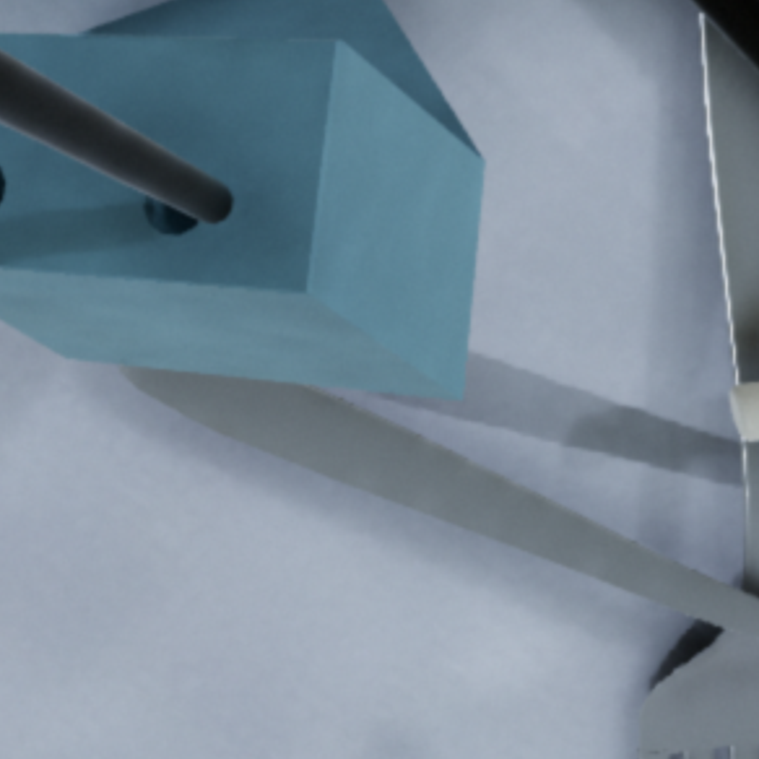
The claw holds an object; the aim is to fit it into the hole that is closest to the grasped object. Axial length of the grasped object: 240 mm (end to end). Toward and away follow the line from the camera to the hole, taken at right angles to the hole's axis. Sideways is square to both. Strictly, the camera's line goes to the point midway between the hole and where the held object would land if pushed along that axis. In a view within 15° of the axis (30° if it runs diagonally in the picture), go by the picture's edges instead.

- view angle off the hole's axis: 31.7°
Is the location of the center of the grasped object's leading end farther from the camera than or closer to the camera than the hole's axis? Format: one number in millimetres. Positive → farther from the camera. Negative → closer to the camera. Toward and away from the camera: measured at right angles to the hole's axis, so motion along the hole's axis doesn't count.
-5.7
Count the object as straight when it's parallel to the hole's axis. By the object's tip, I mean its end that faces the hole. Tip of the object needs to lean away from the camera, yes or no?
No
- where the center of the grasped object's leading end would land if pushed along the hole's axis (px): [227, 212]
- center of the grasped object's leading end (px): [214, 203]
